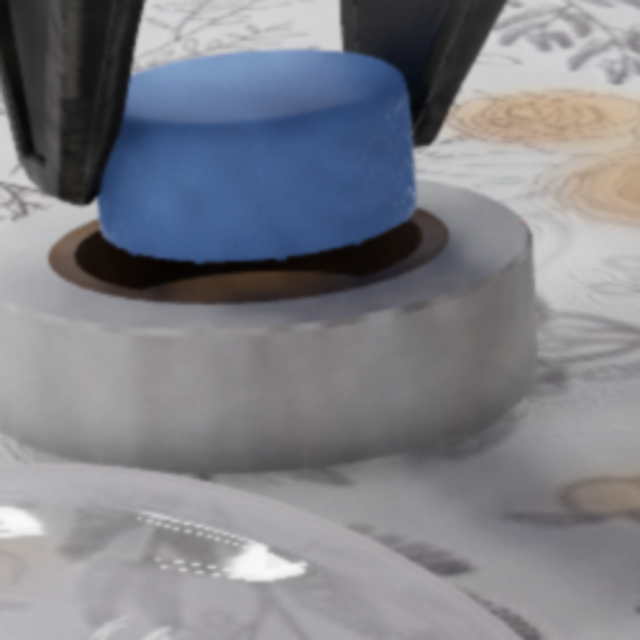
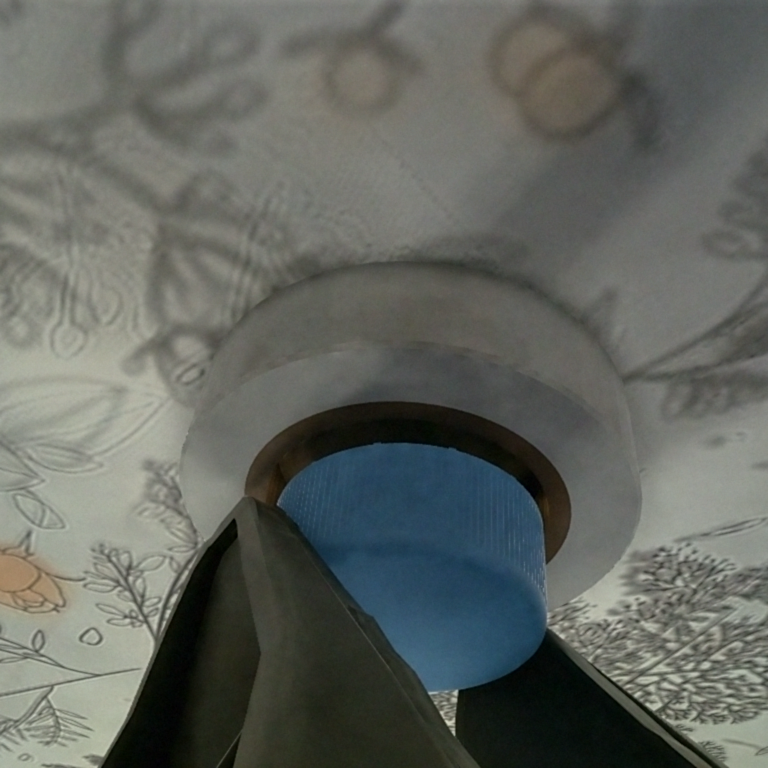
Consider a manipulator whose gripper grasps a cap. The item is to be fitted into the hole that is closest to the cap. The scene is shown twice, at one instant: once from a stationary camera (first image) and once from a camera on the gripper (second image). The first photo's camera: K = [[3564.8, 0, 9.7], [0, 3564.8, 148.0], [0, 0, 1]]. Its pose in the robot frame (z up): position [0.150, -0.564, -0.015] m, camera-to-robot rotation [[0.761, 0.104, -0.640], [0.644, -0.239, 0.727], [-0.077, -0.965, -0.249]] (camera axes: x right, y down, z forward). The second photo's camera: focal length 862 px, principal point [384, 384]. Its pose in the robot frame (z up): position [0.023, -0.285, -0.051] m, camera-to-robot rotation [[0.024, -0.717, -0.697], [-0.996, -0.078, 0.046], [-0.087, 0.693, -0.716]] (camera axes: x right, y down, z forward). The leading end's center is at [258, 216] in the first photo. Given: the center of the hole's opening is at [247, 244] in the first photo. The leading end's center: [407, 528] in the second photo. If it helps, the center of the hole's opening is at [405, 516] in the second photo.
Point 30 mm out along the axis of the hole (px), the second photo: [385, 752]
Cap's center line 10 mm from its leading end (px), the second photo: [403, 600]
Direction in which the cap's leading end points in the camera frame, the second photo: [0.07, -0.71, 0.70]
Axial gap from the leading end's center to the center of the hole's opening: 3.3 mm
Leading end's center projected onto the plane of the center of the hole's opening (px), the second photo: [409, 506]
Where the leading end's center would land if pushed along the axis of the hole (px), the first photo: [260, 247]
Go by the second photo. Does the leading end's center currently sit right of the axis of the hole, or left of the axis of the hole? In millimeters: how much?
Right, 0.4 mm
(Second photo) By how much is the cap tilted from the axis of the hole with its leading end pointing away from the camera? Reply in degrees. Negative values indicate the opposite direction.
-1
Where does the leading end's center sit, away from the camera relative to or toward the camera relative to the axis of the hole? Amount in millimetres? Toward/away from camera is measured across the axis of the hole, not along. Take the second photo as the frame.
Toward, 2.0 mm
